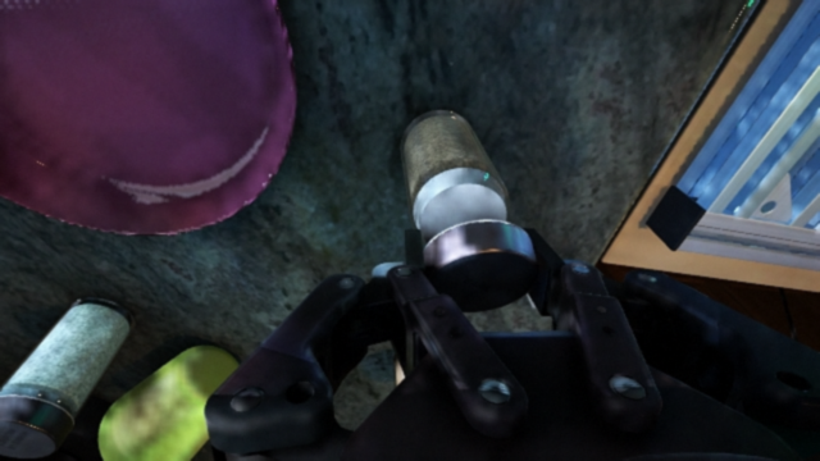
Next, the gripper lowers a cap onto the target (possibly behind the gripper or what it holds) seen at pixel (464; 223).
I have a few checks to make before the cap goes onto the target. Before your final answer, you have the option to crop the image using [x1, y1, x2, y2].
[340, 130, 570, 360]
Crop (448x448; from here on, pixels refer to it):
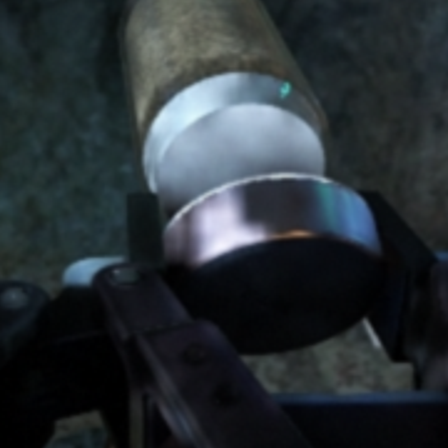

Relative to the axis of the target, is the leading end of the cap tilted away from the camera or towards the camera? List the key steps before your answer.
Leading end at (264, 244)
10 mm back along its center line: (273, 284)
If it were straight, that would be at (274, 276)
The difference has a component of 8.1 px away from the camera
At about 3.63 px/mm, that's 8.1 / 3.63 = 2.2 mm
Its tail end leans asin(2.2 / 10) = 13° that way, so its leading end points towards the camera
Answer: towards

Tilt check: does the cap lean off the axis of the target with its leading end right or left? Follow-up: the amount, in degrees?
right, 4°

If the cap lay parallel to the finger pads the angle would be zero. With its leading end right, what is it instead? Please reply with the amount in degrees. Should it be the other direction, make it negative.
-3

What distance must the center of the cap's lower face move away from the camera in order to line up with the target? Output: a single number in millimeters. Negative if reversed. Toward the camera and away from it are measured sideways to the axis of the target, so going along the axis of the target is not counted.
-8.7

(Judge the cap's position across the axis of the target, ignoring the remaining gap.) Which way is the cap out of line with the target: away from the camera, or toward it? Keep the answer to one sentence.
It is out of line away from the camera.
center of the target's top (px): (241, 181)
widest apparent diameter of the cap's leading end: 217 px
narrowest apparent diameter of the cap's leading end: 125 px
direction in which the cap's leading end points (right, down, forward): [-0.07, -0.76, 0.65]
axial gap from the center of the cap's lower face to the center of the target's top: 11.3 mm
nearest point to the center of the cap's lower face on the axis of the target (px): (252, 214)
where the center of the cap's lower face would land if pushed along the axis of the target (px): (253, 211)
